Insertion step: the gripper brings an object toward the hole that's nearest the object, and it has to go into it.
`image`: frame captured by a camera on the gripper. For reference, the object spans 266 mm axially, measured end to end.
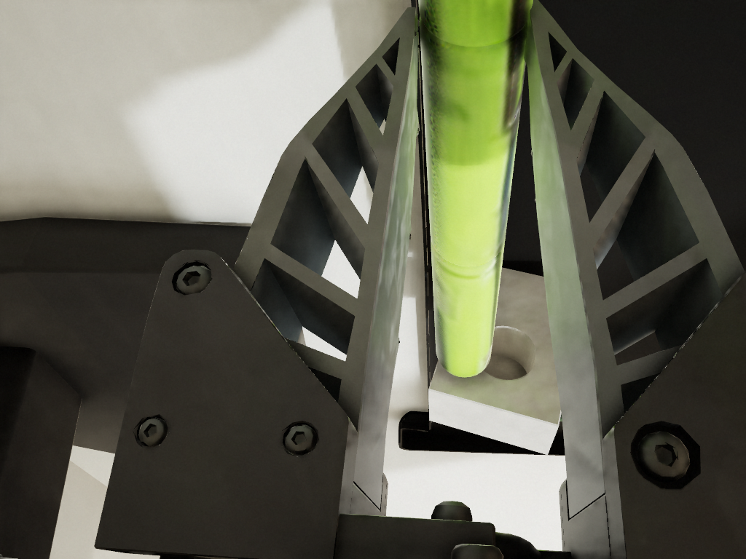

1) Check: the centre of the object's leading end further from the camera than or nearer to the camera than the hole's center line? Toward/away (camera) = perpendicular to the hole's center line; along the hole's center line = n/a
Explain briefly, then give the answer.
Leading end at x=464, y=353, hole at x=505, y=352
Gap along the axis ≈ 3.2 mm
Pushed straight in, it lands at x=463, y=358
Its miss has a component of 11.4 px nearer to the camera
Scale that way ≈ 2.51 px/mm
Offset = 11.4 / 2.51 = 4.5 mm
Answer: Nearer
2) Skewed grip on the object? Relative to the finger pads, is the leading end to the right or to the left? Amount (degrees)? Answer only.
1° left
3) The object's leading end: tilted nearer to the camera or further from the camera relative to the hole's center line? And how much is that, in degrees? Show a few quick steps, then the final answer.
Leading end at x=464, y=353
50 mm back along its center line: x=467, y=278
If it were straight, that would be at x=469, y=271
The difference has a component of 7.3 px nearer to the camera
At about 2.88 px/mm, that's 7.3 / 2.88 = 2.5 mm
Its back end leans asin(2.5 / 50) = 3° that way, so its leading end points further from the camera
Answer: 3° further
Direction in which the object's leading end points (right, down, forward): [0.10, 0.53, 0.84]
